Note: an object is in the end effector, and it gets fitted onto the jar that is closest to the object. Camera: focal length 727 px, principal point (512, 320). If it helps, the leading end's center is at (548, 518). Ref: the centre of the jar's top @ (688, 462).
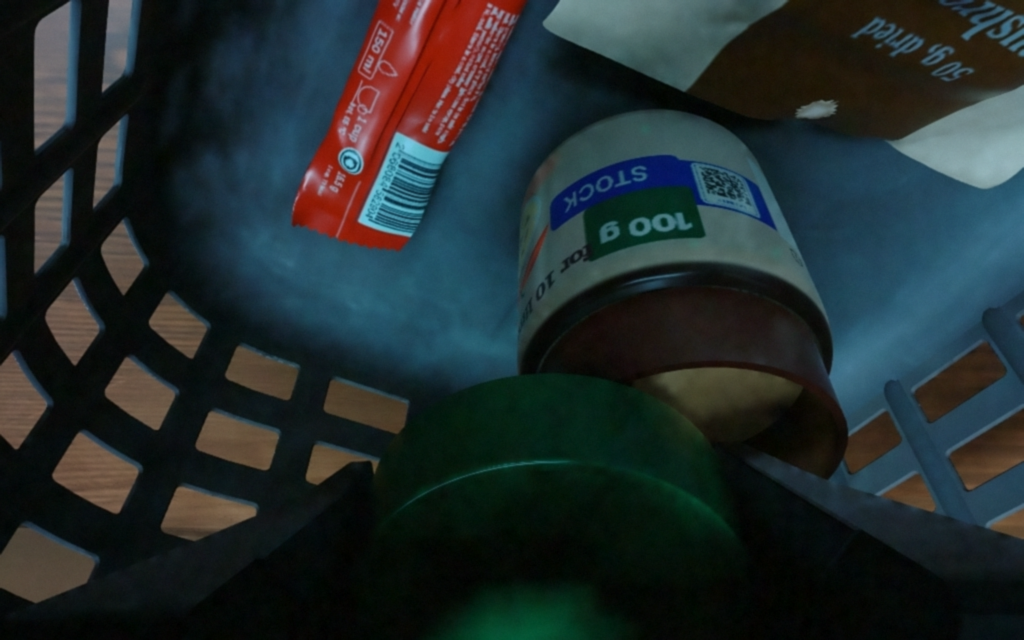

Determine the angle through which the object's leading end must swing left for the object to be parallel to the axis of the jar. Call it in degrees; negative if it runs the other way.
-1
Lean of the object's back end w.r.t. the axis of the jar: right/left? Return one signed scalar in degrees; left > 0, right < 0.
-1
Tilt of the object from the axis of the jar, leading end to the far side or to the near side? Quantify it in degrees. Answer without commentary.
14 degrees to the far side
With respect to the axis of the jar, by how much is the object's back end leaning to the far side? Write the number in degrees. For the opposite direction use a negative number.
-14
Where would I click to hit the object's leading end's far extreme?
(570, 630)
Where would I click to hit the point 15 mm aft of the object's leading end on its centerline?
(550, 584)
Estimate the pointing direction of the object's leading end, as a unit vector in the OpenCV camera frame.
[0.02, -0.52, 0.86]
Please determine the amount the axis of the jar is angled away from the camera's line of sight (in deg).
57
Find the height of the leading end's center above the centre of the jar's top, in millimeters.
10.4
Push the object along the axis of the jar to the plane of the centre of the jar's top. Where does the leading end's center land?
(546, 471)
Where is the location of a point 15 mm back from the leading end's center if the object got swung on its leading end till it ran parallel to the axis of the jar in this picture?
(550, 596)
